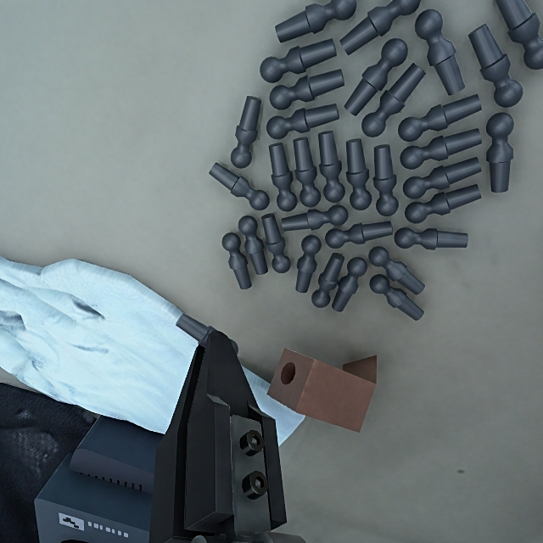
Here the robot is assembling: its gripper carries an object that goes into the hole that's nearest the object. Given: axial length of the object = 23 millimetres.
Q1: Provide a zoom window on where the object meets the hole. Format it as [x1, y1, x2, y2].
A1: [160, 270, 320, 430]
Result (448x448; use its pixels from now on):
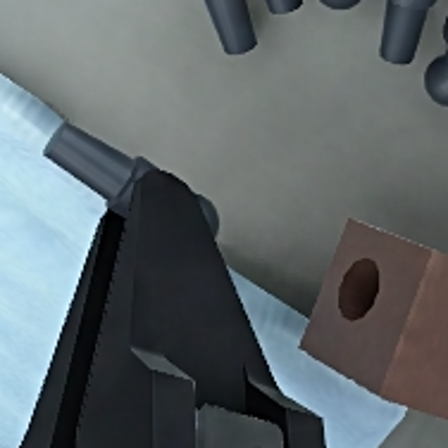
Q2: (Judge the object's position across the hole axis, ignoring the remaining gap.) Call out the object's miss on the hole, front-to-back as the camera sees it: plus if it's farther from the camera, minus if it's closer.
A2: +2.4 mm
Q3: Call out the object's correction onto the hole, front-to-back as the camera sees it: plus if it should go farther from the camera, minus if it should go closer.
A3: -2.4 mm
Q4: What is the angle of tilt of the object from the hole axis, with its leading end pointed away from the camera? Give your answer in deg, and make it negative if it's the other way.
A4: -10
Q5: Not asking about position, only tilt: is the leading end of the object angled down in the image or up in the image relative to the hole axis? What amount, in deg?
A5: Down, 11°
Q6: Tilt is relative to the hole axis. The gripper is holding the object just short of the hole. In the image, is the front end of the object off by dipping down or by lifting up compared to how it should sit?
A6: down
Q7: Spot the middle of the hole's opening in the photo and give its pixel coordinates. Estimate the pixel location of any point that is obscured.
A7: (358, 289)
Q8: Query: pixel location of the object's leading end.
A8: (214, 238)
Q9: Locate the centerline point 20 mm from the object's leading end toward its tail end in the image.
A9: (76, 152)
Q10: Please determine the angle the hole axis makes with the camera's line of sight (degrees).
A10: 54°
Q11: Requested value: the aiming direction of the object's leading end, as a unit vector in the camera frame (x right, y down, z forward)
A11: [0.78, 0.56, 0.29]
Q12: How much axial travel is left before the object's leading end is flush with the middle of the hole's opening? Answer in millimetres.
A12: 21.0 mm
